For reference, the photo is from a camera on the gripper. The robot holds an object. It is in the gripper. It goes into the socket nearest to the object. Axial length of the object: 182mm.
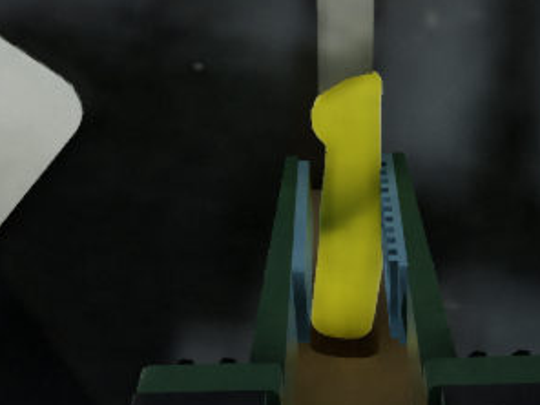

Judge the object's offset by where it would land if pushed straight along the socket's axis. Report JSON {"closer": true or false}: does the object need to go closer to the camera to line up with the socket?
{"closer": true}
